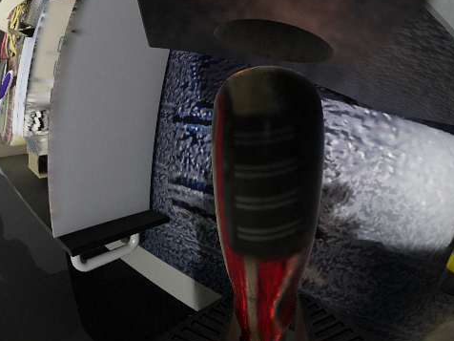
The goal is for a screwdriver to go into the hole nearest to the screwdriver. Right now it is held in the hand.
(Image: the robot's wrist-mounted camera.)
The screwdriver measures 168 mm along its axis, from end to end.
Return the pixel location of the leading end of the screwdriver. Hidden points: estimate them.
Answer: [267, 66]
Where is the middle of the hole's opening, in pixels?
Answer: [273, 43]
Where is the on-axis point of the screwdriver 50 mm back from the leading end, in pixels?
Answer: [267, 231]
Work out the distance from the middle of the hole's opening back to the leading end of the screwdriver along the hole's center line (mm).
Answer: 7.0 mm
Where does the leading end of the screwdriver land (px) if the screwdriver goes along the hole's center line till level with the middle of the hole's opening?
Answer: [272, 44]
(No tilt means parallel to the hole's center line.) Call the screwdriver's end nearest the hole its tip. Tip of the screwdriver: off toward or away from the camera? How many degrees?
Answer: Toward, 5.0°
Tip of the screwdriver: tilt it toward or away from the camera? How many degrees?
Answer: Away, 5.0°
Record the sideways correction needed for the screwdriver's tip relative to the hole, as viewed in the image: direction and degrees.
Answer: Right, 11.5°
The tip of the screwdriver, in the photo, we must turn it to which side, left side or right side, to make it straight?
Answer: right
